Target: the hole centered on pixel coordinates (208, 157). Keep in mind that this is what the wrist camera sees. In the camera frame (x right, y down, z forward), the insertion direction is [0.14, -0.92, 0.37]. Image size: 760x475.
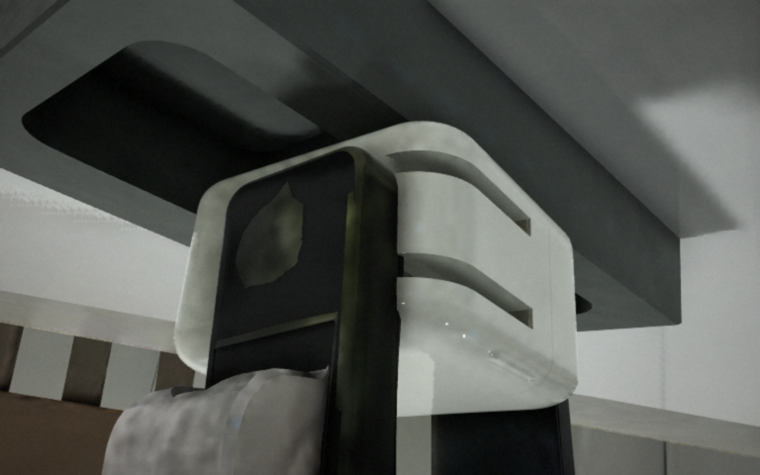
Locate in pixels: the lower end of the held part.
x=392, y=207
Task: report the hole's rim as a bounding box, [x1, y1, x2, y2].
[5, 23, 412, 233]
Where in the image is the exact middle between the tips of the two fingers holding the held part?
x=420, y=239
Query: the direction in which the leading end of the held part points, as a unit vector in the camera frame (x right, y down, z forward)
[0.07, -0.91, 0.40]
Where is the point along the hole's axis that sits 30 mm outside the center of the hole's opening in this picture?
x=160, y=341
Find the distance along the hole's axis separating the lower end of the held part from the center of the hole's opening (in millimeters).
4
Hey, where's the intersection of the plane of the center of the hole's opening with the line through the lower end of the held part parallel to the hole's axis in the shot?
x=395, y=182
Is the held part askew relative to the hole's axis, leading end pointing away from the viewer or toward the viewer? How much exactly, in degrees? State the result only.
3 degrees away
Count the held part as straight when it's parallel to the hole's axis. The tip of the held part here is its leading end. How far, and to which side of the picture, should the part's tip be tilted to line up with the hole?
4° to the right
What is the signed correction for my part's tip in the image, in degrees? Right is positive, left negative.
4°
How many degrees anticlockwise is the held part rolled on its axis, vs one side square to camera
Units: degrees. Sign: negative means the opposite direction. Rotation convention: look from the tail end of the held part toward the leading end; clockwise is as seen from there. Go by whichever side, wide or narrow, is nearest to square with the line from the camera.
+35
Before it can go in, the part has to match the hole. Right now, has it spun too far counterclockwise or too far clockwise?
clockwise
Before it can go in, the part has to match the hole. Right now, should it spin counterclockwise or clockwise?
counterclockwise
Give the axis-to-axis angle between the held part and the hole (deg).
5
